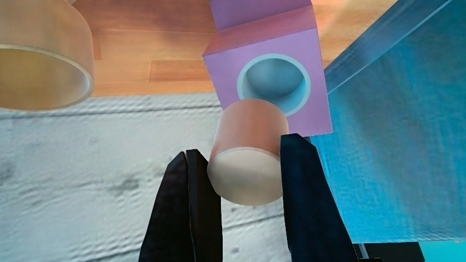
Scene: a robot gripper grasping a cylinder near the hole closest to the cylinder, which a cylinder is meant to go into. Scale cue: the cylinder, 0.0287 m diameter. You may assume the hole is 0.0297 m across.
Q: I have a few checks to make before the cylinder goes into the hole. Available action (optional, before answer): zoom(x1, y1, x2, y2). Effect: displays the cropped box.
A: zoom(160, 40, 350, 230)
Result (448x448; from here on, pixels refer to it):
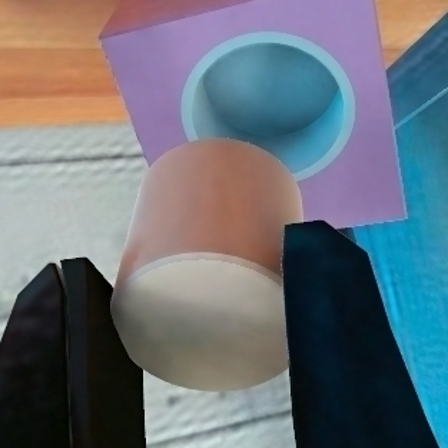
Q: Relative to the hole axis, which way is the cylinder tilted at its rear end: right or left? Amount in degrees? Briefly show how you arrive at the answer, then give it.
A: Leading end at [218, 208]
20 mm back along its center line: [211, 287]
If it were straight, that would be at [204, 286]
The difference has a component of 7.1 px right
At about 6.6 px/mm, that's 7.1 / 6.6 = 1.1 mm
Its rear end leans asin(1.1 / 20) = 3° that way, so its leading end points left
Final answer: 3° right
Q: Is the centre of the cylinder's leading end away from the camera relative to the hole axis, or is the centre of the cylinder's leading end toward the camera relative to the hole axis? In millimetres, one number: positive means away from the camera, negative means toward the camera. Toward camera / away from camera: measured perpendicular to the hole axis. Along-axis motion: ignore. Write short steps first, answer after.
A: Leading end at [218, 208], hole at [266, 114]
Gap along the axis ≈ 23.9 mm
Pushed straight in, it lands at [231, 138]
Its miss has a component of 28.3 px away from the camera
Scale that way ≈ 4.4 px/mm
Offset = 28.3 / 4.4 = 6.4 mm
Final answer: 6.4
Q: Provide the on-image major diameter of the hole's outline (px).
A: 153
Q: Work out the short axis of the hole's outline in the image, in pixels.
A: 134
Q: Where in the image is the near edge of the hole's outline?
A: [277, 43]
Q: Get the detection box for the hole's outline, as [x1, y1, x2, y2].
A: [191, 42, 344, 177]
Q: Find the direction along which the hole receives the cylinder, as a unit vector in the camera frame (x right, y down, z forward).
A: [0.16, -0.60, 0.78]
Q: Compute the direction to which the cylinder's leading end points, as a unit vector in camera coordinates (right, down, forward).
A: [0.11, -0.61, 0.79]
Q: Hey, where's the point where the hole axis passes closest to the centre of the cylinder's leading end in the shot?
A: [258, 183]
